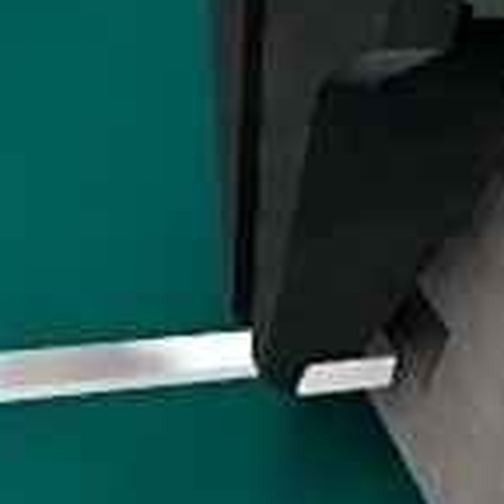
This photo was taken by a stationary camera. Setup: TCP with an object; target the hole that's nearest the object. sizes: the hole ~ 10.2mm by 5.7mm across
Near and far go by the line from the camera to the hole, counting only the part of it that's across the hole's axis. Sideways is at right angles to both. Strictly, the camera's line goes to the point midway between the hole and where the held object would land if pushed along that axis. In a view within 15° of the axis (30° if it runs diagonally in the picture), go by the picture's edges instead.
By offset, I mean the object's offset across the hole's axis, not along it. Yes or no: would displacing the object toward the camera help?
Yes
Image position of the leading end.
(370, 333)
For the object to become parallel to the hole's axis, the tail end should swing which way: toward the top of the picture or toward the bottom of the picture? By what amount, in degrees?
up, 2°
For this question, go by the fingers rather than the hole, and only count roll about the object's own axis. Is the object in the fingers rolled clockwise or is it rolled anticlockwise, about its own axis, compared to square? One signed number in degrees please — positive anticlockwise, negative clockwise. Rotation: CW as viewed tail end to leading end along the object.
0
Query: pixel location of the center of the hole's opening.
(404, 311)
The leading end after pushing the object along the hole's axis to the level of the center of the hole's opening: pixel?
(396, 332)
